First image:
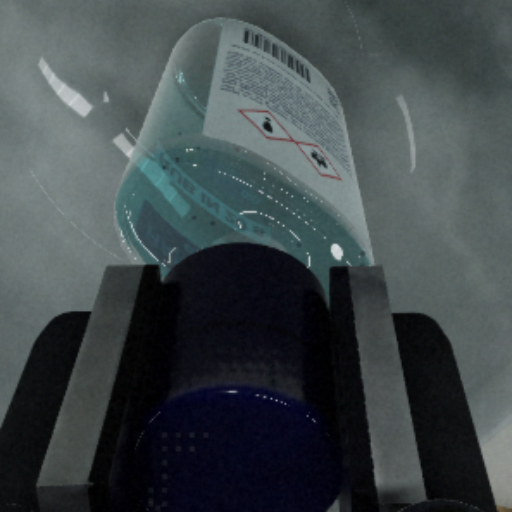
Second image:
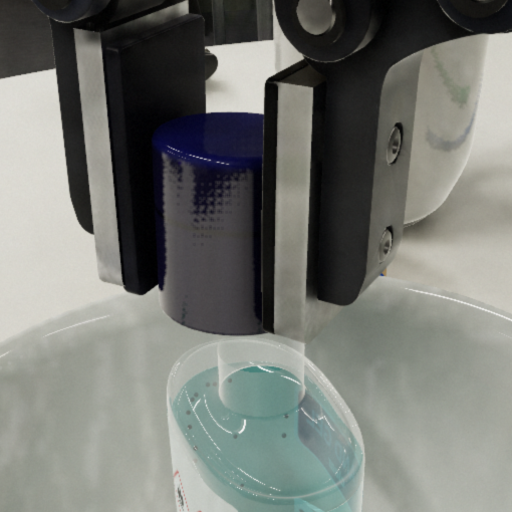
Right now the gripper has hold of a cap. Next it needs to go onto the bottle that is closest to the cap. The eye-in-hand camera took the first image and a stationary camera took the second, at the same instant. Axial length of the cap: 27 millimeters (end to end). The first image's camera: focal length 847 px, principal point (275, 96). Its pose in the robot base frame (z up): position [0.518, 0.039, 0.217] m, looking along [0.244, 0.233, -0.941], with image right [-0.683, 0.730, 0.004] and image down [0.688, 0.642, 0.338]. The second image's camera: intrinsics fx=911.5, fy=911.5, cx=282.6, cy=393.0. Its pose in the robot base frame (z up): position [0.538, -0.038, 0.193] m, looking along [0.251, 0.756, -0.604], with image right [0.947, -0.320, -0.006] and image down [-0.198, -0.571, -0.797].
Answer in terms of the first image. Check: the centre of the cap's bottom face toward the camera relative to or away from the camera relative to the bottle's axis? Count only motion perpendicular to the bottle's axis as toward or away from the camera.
Toward
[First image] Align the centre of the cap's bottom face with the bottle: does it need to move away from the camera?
Yes
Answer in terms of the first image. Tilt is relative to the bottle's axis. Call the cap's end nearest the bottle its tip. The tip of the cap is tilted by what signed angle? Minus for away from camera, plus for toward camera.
+6.1°
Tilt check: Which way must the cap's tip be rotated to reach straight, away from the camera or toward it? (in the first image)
The tip must be rotated 6.1° away from the camera.
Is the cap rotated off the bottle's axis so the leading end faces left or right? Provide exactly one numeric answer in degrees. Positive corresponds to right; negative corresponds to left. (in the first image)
-0.6
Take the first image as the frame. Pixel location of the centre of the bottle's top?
(247, 272)
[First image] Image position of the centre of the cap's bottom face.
(241, 313)
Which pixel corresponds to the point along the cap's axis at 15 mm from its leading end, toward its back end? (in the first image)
(237, 396)
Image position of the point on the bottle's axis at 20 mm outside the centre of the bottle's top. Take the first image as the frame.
(243, 347)
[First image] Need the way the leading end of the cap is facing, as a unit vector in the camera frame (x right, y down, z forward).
[-0.01, -0.44, 0.90]
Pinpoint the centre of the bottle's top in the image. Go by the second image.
(260, 390)
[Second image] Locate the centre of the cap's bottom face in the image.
(235, 301)
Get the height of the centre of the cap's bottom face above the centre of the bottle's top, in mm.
23 mm
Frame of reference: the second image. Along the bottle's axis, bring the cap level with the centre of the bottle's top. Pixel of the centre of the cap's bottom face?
(240, 413)
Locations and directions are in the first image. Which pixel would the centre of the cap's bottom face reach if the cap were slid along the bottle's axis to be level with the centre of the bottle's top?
(246, 232)
